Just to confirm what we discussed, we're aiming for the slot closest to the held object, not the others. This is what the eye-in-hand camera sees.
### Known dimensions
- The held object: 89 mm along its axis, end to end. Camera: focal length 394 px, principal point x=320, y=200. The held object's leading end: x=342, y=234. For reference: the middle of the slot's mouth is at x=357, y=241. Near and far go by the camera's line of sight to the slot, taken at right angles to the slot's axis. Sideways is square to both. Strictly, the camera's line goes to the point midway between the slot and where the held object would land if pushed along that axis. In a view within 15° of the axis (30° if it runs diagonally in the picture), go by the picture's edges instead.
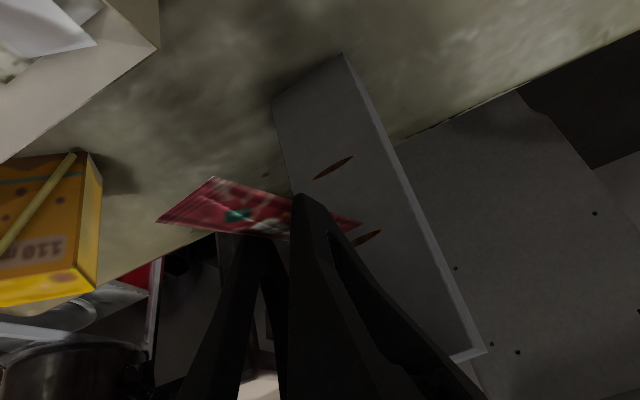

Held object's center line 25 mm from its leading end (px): x=312, y=228
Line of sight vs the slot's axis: 31 degrees
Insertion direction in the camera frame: [0.51, 0.36, 0.78]
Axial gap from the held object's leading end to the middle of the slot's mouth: 10.1 mm
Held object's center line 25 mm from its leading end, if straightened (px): x=312, y=215

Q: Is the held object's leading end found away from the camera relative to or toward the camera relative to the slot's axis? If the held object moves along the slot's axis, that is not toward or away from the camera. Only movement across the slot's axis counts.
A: Away

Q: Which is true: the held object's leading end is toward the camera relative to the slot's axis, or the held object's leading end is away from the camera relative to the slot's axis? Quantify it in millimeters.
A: 2.5 mm away

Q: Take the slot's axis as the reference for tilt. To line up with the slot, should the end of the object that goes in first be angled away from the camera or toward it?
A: toward
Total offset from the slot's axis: 2.7 mm
